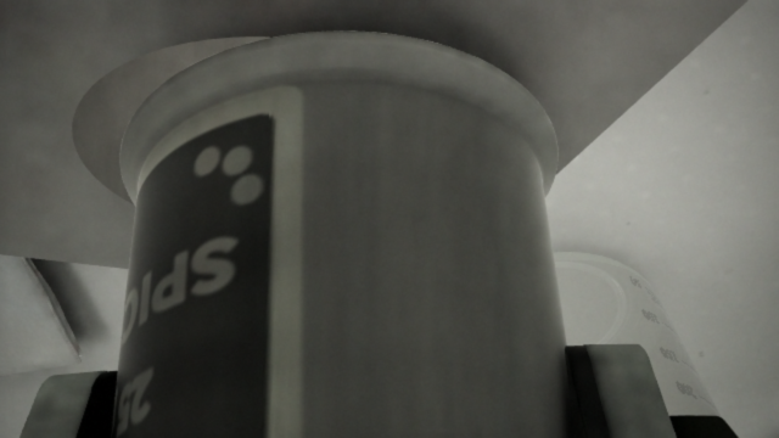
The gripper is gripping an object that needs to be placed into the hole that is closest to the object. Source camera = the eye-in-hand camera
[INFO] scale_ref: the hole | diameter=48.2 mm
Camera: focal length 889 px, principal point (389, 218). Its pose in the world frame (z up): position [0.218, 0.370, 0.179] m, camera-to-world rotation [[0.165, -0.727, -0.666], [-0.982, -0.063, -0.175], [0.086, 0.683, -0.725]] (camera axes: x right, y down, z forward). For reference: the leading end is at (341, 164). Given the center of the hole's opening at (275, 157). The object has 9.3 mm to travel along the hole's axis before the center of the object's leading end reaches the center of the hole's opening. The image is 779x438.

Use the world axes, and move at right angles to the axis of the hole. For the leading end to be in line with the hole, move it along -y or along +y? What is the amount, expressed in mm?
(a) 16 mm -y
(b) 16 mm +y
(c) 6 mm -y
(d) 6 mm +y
d

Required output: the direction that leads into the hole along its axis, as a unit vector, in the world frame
[0.36, 0.00, -0.93]

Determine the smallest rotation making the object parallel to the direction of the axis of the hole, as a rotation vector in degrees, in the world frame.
[0, -5, 0]

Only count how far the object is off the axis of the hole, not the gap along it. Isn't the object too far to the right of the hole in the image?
Yes

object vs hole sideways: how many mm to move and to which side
8 mm, left

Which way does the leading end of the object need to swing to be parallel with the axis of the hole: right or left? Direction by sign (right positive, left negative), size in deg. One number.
0.9

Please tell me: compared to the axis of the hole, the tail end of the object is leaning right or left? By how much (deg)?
0.9 deg right

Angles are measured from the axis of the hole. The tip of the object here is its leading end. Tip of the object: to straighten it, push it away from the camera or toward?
Toward

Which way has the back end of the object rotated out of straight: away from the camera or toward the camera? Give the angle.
Toward the camera, 4.6°

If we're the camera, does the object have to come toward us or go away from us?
away from us

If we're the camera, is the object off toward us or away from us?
toward us
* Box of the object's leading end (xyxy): [127, 17, 551, 261]
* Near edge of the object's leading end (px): (354, 17)
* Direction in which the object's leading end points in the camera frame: [-0.04, -0.86, 0.51]
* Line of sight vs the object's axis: 55.8 deg
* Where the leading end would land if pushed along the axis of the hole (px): (342, 90)
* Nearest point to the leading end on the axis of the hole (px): (273, 224)
